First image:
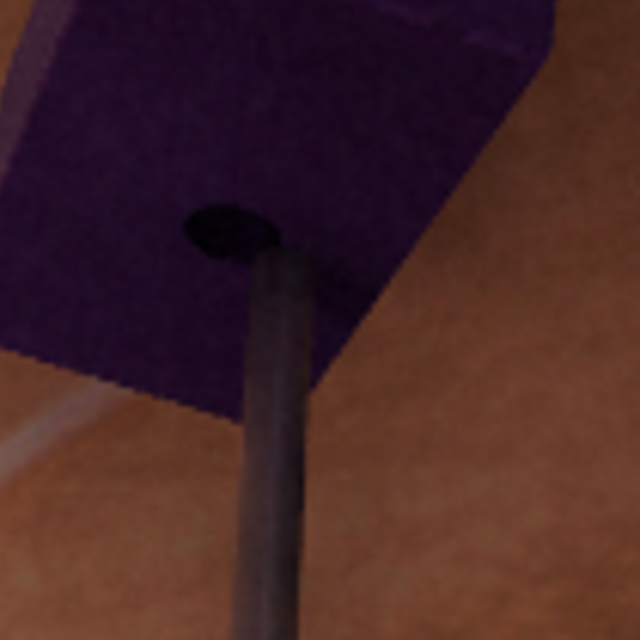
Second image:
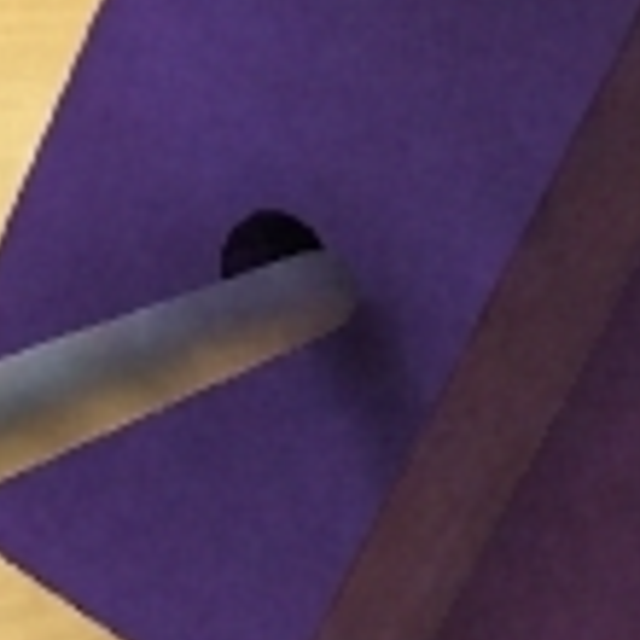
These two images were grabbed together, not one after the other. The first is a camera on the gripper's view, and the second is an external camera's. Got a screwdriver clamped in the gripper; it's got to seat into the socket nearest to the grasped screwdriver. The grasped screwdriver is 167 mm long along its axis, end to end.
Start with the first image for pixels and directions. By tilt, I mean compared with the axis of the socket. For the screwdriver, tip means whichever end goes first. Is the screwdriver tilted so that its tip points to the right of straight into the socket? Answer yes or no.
no

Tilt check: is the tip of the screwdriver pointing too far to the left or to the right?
left

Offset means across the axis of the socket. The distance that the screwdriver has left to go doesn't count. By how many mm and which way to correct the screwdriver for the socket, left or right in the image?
4 mm left

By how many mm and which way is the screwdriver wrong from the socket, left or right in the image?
4 mm right
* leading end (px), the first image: [283, 257]
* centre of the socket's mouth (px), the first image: [233, 234]
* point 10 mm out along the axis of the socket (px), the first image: [209, 348]
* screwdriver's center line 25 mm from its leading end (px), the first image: [269, 562]
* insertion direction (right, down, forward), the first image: [0.17, -0.84, 0.51]
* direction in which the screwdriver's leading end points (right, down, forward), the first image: [0.05, -0.85, 0.53]
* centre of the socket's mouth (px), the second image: [275, 273]
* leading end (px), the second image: [325, 288]
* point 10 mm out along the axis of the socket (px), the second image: [193, 293]
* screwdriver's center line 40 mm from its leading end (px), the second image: [26, 414]
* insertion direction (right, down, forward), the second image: [0.34, -0.24, 0.91]
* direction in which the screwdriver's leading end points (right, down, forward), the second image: [0.22, -0.27, 0.94]
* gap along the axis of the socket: 0.002 m
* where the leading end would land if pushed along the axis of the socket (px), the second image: [337, 285]
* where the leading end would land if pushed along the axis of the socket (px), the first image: [287, 240]

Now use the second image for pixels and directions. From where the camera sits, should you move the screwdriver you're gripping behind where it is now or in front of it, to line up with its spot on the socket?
Behind

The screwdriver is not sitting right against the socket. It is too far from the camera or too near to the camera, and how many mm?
Too near to the camera, by 4 mm.
